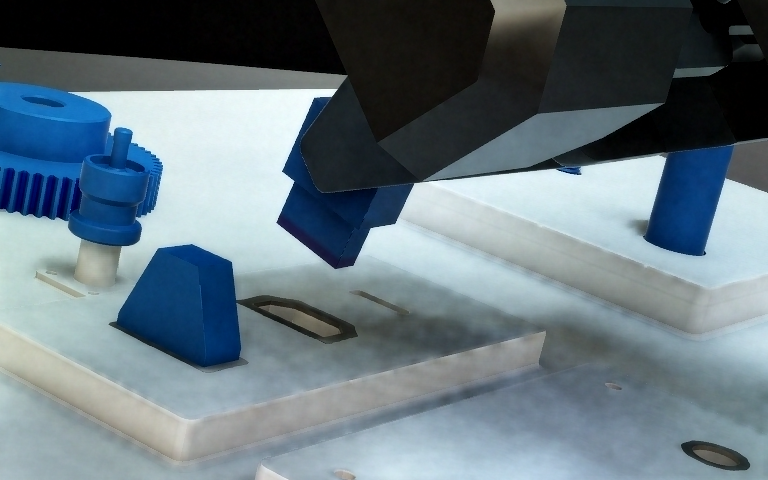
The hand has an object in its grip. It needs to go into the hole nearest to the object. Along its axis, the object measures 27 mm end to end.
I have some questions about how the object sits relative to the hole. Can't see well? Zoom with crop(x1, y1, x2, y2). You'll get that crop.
crop(190, 140, 410, 360)
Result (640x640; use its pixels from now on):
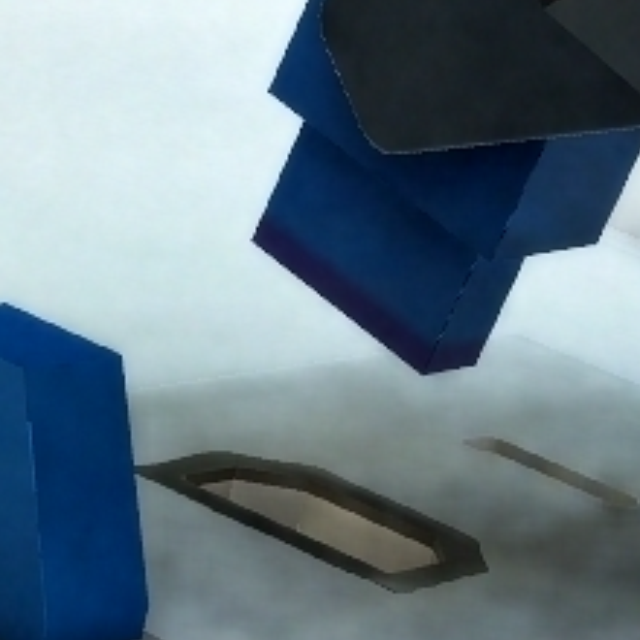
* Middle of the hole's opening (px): (327, 515)
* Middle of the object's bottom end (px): (371, 301)
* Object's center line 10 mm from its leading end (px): (429, 174)
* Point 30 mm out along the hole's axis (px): (424, 91)
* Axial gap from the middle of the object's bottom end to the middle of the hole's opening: 15 mm
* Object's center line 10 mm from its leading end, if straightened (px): (404, 158)
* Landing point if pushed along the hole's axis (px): (323, 514)
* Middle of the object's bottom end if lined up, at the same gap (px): (376, 302)
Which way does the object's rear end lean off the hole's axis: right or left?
Right
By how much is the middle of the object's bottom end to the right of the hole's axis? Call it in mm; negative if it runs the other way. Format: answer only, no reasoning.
0
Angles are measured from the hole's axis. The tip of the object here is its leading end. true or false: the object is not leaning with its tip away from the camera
false
